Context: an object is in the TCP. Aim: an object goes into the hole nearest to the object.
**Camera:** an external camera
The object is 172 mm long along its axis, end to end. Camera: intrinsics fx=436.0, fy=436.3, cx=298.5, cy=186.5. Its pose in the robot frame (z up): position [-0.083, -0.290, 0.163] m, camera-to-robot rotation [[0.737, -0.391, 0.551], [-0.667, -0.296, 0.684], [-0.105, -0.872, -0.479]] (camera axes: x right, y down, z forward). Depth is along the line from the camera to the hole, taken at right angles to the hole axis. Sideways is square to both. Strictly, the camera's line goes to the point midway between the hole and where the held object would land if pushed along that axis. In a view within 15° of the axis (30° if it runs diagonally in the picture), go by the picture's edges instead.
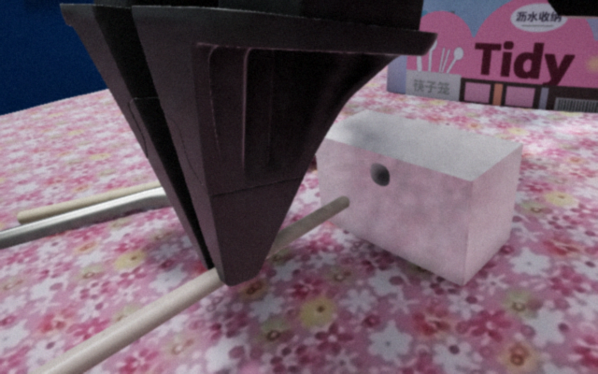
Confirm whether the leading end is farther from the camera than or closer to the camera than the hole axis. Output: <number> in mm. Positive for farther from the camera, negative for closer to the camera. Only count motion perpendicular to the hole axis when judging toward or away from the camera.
1.2
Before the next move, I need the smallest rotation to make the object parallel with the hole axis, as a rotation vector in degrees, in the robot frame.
[0, 0, 0]
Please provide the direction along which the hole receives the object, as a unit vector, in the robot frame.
[1.00, 0.00, 0.00]
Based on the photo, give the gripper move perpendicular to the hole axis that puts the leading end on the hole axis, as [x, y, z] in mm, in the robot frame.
[0.0, 0.2, 2.2]
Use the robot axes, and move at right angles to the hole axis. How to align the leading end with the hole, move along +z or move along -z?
+z
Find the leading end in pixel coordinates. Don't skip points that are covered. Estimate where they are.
[346, 200]
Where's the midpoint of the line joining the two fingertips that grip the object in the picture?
[226, 273]
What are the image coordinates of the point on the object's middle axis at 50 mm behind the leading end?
[227, 271]
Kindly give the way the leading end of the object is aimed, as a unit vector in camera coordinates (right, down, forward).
[0.74, -0.39, 0.55]
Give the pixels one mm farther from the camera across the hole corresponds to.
1.9
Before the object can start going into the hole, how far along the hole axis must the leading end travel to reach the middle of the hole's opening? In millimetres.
19.0 mm
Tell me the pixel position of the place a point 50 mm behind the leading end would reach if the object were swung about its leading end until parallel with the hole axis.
[228, 271]
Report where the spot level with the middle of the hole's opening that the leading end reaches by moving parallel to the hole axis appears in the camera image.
[380, 180]
